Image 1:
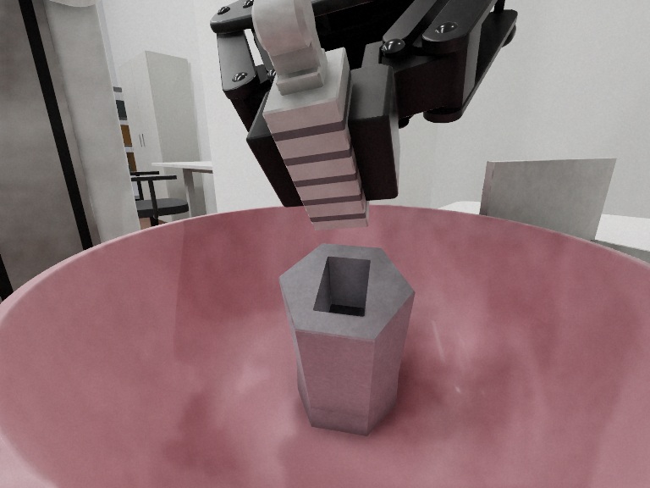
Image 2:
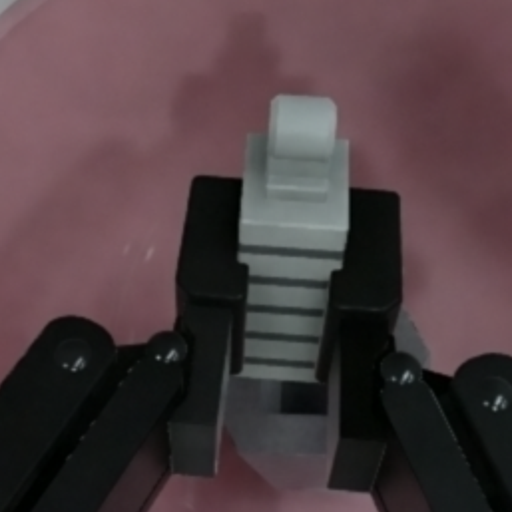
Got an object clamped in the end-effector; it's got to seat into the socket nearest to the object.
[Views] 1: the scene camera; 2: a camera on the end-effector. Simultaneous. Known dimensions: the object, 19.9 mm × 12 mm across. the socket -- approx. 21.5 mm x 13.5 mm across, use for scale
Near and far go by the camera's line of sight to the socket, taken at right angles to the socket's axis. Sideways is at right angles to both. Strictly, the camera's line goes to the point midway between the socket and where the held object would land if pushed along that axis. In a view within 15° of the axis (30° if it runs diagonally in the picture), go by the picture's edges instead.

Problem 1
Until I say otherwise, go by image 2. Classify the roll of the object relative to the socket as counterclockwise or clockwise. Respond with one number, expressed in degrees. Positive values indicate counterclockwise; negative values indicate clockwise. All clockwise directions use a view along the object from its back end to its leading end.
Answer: 1

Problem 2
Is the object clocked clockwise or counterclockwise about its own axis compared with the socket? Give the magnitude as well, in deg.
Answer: 1 deg counterclockwise

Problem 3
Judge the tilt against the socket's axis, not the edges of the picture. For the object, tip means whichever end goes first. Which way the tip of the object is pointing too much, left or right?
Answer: It points too much to the left.

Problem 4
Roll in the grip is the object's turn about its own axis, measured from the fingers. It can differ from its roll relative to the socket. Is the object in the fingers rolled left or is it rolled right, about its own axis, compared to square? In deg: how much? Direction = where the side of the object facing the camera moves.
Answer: 1 deg right

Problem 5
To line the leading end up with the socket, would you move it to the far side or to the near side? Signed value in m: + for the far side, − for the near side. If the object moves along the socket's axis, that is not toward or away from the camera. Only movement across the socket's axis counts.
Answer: 0.0024

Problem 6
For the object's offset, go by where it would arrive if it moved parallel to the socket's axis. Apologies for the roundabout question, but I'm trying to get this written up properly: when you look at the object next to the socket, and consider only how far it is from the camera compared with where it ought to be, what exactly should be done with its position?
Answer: Move it farther from the camera

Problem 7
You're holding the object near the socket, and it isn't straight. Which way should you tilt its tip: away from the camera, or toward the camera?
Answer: away

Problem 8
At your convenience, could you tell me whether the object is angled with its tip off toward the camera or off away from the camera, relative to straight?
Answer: Toward
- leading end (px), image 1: [344, 193]
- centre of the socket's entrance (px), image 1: [343, 283]
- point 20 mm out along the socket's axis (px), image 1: [342, 226]
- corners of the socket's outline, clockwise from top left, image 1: [327, 256], [370, 260], [364, 316], [312, 310]
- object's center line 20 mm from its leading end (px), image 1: [319, 121]
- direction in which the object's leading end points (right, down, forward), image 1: [0.28, 0.51, 0.81]
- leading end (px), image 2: [280, 317]
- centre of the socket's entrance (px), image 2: [304, 348]
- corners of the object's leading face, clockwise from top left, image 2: [241, 256], [326, 262], [323, 384], [231, 377]
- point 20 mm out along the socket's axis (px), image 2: [289, 313]
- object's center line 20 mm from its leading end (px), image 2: [291, 223]
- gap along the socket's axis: 0.0276 m
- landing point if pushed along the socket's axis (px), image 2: [303, 365]
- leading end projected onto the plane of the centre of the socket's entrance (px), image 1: [345, 276]

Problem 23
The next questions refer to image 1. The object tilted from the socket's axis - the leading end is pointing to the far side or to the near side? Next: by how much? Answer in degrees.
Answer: 18 deg to the far side
